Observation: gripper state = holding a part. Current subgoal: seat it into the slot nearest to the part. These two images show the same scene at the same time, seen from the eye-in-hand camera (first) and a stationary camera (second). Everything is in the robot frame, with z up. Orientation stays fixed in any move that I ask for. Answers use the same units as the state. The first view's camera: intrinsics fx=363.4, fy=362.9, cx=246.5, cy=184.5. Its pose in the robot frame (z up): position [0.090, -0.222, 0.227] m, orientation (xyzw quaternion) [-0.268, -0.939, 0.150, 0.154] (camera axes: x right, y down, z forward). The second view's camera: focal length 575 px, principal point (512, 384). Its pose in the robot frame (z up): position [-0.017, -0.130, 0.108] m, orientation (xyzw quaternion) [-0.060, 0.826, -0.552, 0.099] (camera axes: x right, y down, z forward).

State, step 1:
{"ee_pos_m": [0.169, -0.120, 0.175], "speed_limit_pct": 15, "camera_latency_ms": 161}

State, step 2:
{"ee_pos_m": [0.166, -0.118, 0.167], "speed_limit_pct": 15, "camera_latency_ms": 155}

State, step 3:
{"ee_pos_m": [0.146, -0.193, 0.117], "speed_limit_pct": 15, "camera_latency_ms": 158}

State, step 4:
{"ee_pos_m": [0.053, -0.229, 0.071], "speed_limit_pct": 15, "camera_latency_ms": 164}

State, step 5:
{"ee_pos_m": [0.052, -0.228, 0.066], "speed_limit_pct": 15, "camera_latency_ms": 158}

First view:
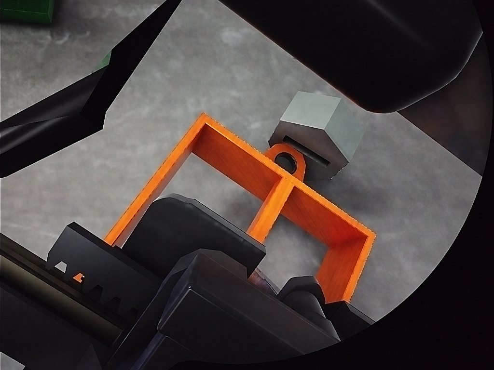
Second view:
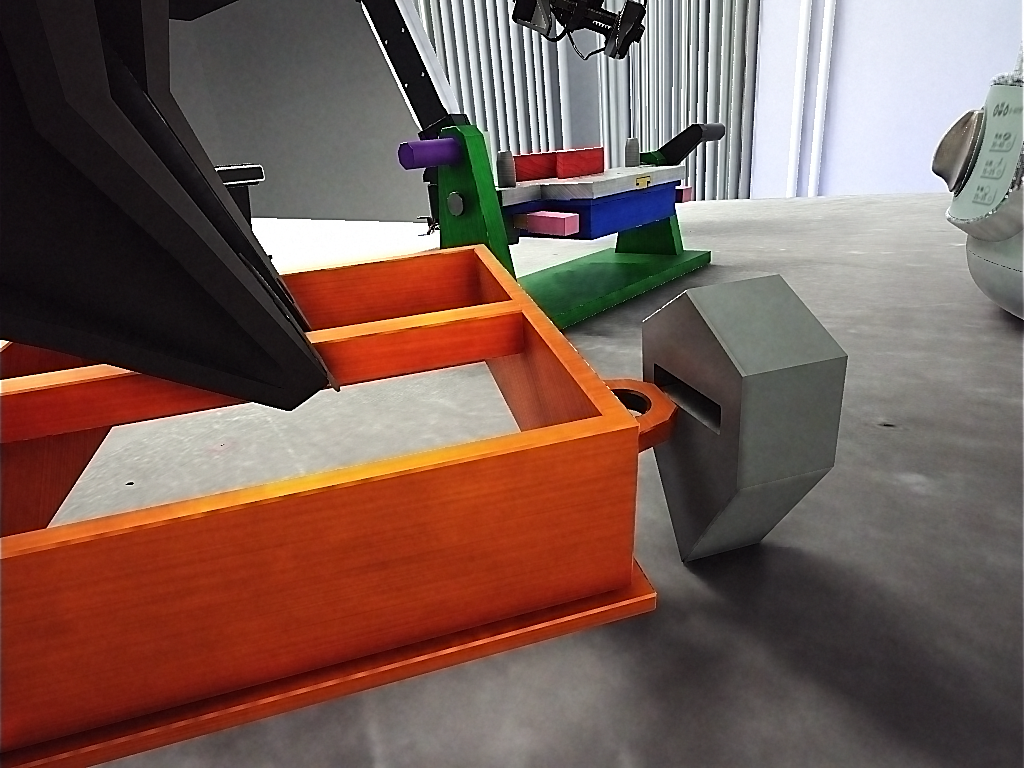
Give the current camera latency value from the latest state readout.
158 ms
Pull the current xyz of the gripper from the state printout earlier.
[0.052, -0.228, 0.066]
